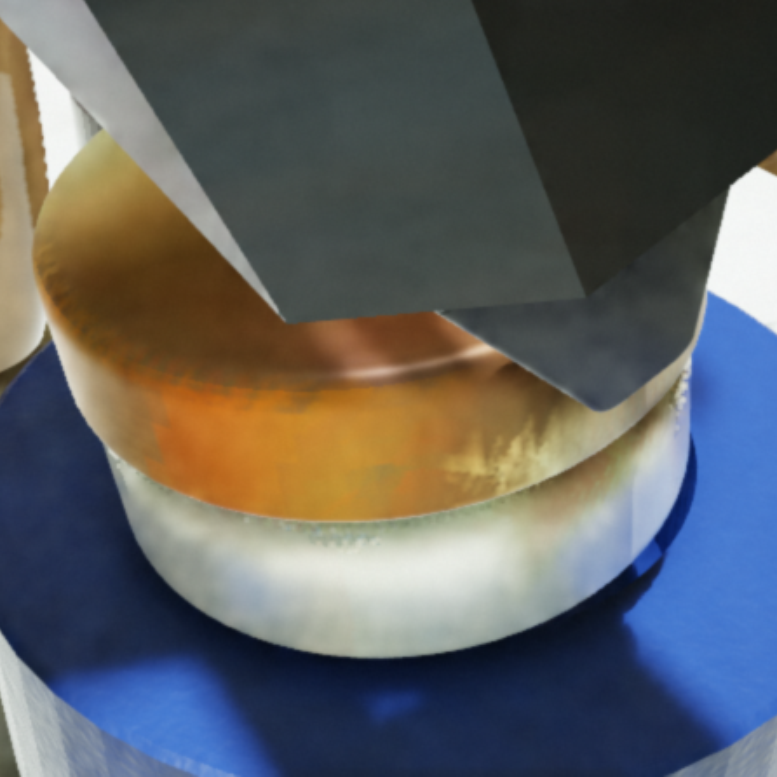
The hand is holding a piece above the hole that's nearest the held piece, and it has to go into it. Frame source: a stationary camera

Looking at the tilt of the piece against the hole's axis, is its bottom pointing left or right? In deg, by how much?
right, 6 degrees
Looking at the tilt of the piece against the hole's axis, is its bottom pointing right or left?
right
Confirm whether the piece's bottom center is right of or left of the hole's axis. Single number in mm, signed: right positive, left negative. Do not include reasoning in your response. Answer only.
-2
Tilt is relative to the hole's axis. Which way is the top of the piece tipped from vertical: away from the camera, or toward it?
toward
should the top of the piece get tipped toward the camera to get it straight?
no
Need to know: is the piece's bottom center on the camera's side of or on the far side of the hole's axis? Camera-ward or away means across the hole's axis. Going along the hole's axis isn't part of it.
camera's side
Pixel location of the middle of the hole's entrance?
(413, 438)
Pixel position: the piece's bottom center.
(400, 440)
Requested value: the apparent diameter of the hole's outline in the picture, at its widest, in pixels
559 px
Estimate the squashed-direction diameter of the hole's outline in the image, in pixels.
352 px
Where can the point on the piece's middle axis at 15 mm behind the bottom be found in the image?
(386, 345)
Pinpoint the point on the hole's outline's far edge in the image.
(413, 290)
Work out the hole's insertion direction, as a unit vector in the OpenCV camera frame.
[0.03, 0.82, 0.58]
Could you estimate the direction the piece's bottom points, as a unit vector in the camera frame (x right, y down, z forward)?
[0.14, 0.77, 0.62]
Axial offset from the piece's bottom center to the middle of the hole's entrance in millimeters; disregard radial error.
7 mm
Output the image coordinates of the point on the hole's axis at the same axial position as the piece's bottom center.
(413, 396)
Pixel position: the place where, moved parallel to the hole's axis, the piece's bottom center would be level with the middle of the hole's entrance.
(400, 483)
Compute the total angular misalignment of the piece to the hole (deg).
7 degrees
